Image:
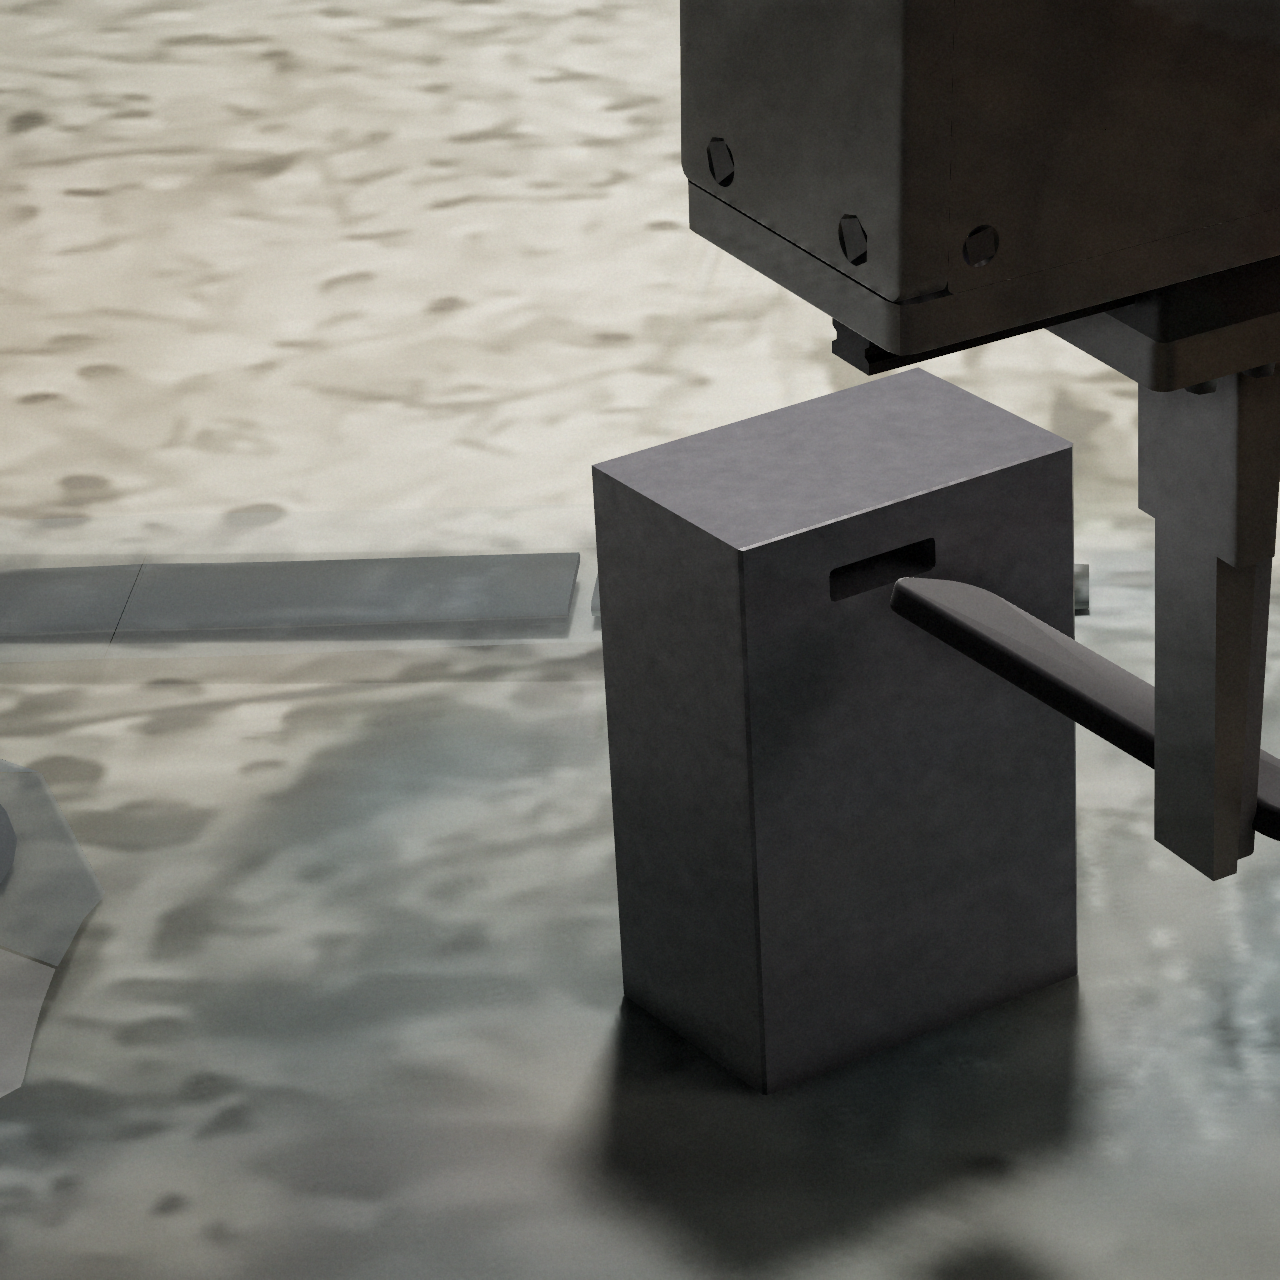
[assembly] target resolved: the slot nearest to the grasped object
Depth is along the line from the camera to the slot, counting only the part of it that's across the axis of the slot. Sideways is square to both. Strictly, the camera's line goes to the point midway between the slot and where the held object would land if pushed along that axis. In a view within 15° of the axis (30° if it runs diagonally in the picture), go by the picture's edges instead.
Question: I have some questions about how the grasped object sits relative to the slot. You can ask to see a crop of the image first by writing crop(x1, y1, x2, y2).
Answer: crop(690, 270, 1280, 860)
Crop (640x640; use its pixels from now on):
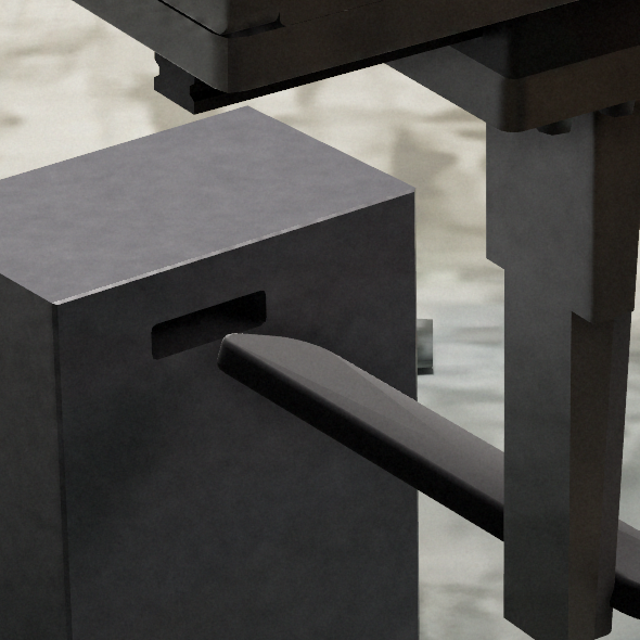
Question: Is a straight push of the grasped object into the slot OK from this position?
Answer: Not yet. Roll the grasped object 20° counterclockwise, as seen from its back end. Then slide it straight in.
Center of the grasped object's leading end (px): (254, 347)
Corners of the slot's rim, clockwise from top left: (150, 325), (265, 288), (266, 323), (152, 361)
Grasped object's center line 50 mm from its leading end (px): (494, 490)
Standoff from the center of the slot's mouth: 10 mm
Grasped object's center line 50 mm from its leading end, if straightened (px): (503, 486)
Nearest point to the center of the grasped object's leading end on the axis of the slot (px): (254, 349)
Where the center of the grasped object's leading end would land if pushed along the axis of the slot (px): (209, 322)
